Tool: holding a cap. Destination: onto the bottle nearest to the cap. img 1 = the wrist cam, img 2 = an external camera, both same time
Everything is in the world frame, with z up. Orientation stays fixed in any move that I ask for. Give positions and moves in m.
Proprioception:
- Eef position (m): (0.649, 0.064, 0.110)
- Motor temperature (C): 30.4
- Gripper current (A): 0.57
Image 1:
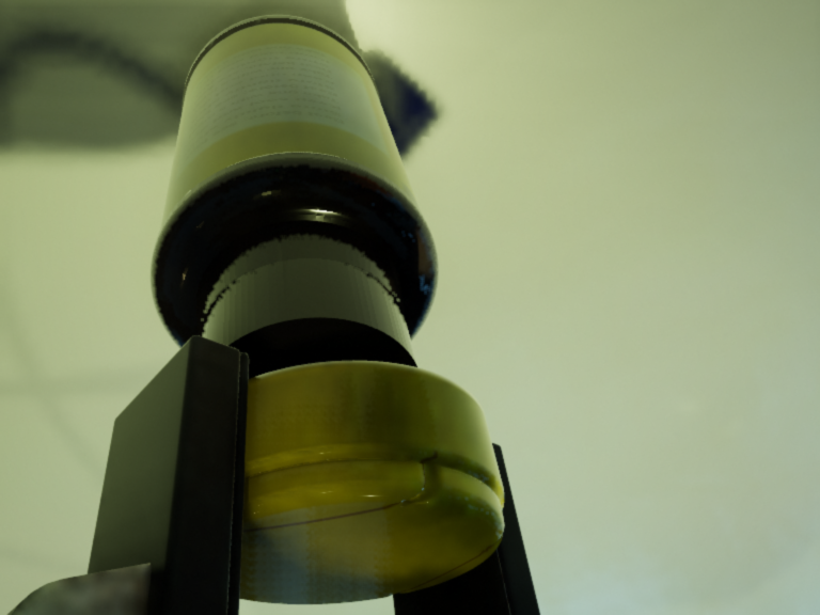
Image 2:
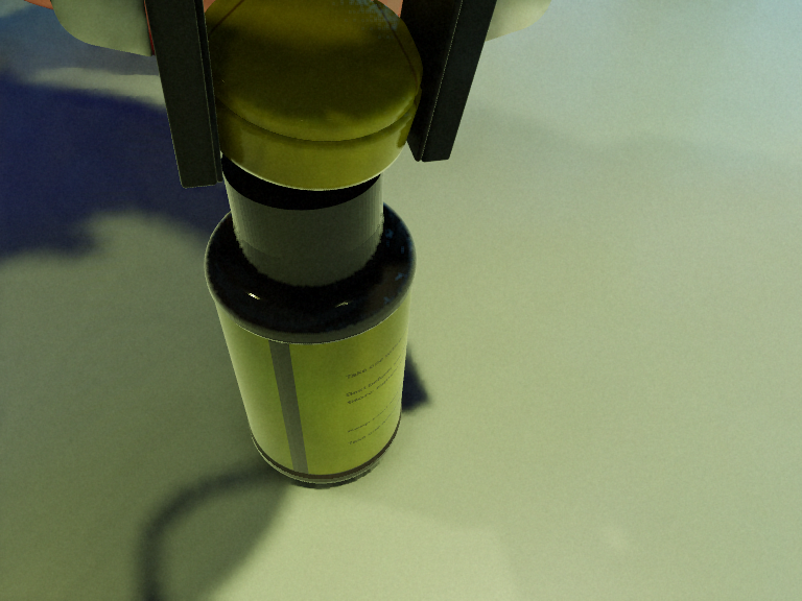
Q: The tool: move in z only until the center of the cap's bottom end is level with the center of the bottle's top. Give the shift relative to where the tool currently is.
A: (0.000, 0.000, -0.008)
